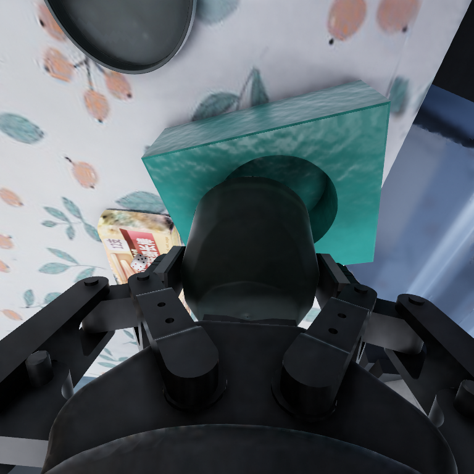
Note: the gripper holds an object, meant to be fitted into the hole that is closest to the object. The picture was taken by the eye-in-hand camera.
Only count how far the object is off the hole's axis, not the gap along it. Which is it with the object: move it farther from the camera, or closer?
Move it closer to the camera, 6 mm.
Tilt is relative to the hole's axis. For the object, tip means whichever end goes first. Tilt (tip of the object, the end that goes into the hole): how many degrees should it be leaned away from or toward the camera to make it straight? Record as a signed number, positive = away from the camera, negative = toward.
-3°
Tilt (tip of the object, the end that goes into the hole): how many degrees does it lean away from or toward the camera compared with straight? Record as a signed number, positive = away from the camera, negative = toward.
3°
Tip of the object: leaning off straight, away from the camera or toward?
Away
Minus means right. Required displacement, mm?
-16 mm
